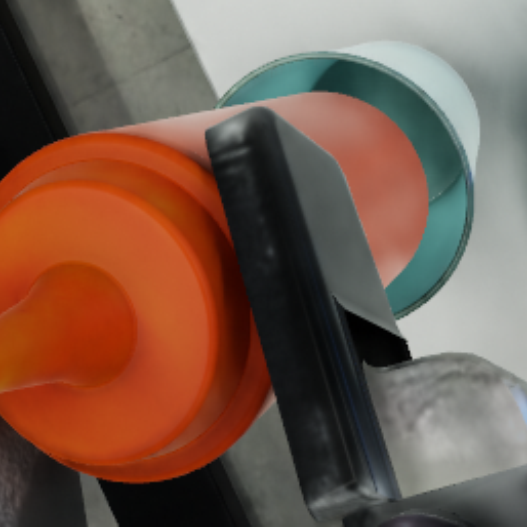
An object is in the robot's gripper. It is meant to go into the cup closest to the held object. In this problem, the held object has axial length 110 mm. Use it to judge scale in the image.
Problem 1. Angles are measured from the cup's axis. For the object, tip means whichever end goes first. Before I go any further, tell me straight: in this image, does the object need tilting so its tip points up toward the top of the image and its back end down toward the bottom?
Yes
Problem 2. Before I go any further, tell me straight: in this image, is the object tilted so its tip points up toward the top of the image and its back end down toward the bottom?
No
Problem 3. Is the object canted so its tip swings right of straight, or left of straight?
Right
